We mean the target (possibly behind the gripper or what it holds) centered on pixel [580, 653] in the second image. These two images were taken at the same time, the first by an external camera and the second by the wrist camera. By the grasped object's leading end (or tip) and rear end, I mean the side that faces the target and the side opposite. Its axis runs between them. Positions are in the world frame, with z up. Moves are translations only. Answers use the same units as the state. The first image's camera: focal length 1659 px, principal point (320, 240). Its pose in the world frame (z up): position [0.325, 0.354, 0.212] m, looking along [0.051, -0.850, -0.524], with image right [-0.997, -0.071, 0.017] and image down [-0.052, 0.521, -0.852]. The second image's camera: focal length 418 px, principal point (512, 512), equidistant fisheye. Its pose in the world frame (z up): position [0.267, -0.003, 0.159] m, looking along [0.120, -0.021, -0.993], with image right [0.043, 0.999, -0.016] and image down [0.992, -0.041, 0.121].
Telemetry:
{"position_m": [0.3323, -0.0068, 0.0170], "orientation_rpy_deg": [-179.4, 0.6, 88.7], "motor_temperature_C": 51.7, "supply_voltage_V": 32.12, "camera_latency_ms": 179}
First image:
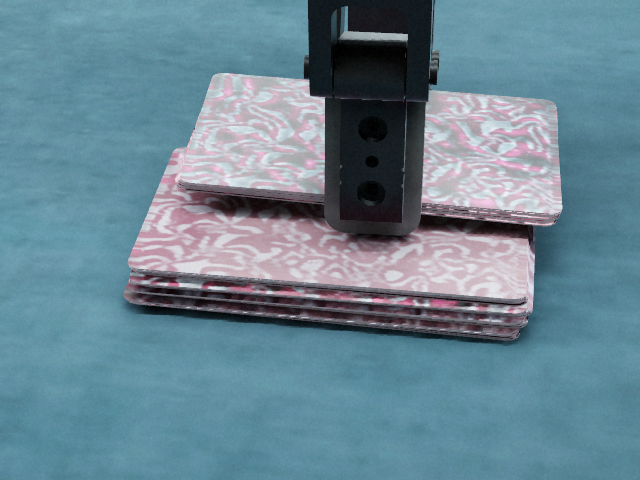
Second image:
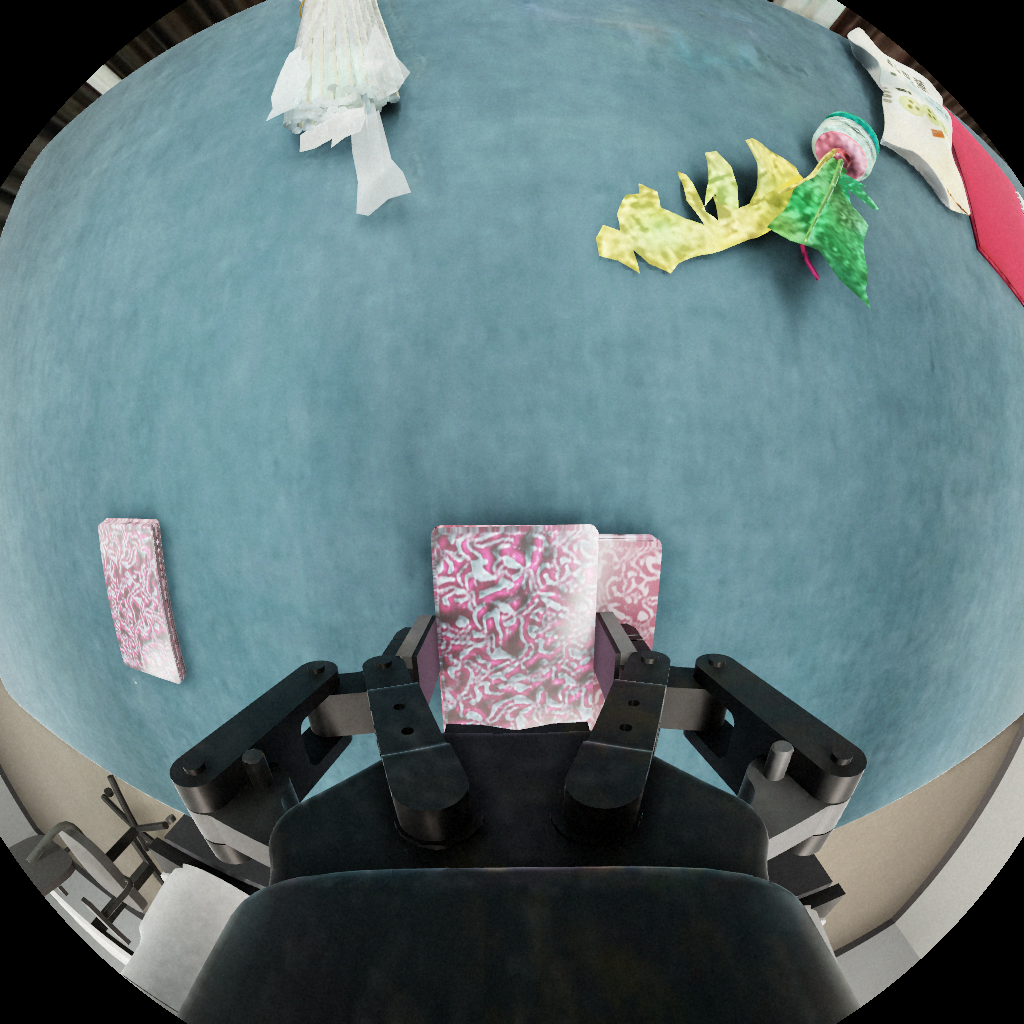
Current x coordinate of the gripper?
0.3323

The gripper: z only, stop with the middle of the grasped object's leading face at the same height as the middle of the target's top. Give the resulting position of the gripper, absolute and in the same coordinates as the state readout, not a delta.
[0.3323, -0.0068, 0.0118]

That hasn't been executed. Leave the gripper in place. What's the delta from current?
[0.0000, 0.0000, 0.0000]
